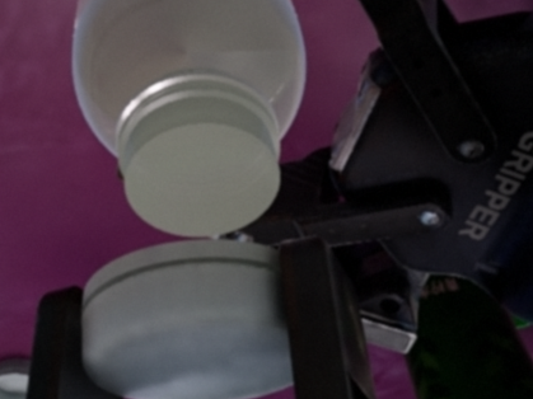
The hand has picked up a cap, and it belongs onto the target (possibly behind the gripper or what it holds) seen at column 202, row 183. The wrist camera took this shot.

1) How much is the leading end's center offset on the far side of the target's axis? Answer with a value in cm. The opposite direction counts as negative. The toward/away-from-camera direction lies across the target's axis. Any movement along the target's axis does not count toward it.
-1.20

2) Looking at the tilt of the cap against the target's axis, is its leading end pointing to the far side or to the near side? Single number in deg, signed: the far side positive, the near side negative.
-12.9

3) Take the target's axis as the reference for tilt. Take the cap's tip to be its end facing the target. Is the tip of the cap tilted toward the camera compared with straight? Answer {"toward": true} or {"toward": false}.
{"toward": true}

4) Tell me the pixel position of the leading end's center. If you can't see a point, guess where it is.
(198, 295)

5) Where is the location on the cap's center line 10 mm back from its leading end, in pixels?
(202, 355)

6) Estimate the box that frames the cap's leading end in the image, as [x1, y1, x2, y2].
[83, 239, 313, 341]

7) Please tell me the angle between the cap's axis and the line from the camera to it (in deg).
65.7

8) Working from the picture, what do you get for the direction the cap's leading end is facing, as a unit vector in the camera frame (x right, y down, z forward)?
[-0.04, -0.73, 0.69]

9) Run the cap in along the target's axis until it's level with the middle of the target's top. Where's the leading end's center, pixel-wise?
(186, 144)

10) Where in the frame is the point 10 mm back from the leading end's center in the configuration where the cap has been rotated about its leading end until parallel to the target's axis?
(202, 348)
